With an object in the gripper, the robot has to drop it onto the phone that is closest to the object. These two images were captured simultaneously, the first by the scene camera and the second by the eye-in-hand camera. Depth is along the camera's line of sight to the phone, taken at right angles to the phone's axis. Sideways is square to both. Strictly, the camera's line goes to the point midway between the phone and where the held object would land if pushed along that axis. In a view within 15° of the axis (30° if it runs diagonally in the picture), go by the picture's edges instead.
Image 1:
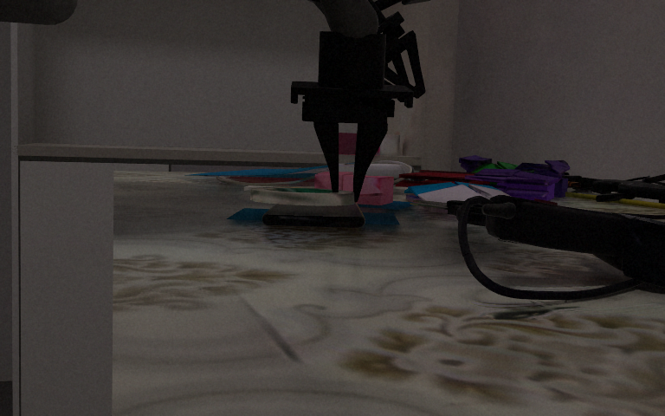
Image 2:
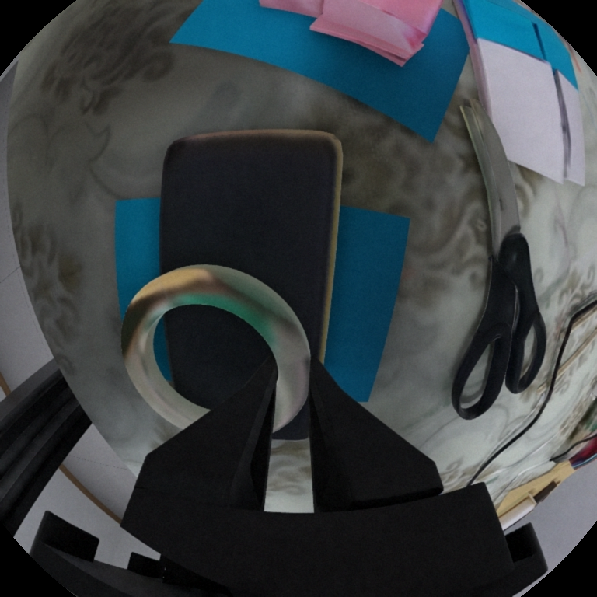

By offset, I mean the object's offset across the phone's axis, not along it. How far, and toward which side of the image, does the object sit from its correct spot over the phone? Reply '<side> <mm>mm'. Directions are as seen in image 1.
left 12.1mm
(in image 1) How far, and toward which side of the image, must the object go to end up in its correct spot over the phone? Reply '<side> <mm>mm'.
right 12.1mm
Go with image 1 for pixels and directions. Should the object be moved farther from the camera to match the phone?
Yes
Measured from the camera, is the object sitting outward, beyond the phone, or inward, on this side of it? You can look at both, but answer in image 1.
Inward
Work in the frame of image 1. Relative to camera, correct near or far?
Far
